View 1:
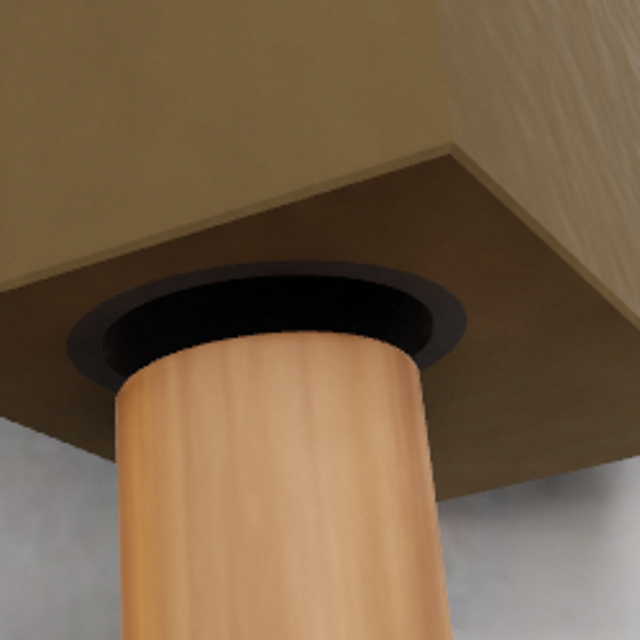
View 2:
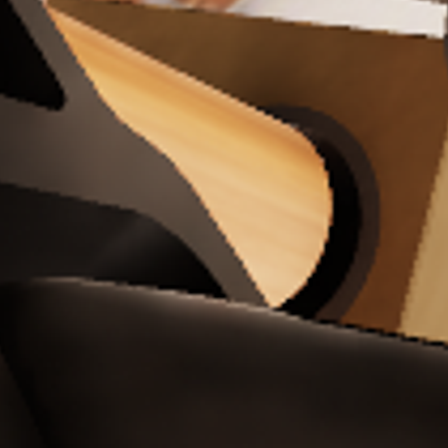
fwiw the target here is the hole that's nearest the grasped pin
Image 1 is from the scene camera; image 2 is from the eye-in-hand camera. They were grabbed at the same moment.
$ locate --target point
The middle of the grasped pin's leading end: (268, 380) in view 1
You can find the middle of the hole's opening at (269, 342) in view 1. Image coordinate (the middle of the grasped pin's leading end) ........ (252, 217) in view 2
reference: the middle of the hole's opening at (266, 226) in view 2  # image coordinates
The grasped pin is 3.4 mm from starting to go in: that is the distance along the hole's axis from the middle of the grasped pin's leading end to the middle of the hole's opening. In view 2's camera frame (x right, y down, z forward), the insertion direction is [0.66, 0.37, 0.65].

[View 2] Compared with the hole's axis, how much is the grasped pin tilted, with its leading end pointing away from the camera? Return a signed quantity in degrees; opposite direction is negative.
-2
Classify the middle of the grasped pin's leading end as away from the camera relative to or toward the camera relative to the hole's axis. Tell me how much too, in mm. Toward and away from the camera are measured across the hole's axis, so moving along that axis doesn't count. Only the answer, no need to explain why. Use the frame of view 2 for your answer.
away, 0.1 mm
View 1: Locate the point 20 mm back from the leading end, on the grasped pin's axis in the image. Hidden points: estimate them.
(287, 618)
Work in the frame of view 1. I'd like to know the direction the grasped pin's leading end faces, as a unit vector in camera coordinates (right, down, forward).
[-0.11, -0.88, 0.46]
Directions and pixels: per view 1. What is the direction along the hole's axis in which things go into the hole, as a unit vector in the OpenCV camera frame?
[-0.09, -0.86, 0.50]
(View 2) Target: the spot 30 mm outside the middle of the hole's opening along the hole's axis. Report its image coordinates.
(126, 169)
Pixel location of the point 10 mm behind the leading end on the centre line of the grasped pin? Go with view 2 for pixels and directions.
(206, 199)
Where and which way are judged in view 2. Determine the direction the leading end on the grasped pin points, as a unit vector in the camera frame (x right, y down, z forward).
[0.69, 0.37, 0.62]
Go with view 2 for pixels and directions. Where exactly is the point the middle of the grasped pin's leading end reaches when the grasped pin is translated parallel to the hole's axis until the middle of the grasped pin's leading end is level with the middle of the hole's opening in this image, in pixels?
(266, 223)
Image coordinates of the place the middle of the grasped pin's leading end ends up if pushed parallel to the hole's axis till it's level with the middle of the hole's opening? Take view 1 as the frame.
(265, 343)
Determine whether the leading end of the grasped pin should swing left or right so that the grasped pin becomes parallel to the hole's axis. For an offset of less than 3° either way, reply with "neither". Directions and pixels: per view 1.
neither
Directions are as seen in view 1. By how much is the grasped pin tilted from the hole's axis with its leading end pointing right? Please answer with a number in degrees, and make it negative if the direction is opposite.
-1
